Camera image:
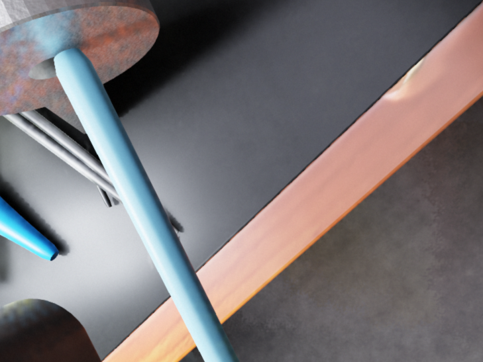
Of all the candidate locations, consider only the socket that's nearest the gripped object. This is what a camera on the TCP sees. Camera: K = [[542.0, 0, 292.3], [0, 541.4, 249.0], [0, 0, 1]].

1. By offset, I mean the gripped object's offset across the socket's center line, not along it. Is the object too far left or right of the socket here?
right

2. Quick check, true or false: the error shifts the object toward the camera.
True

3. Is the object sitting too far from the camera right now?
No
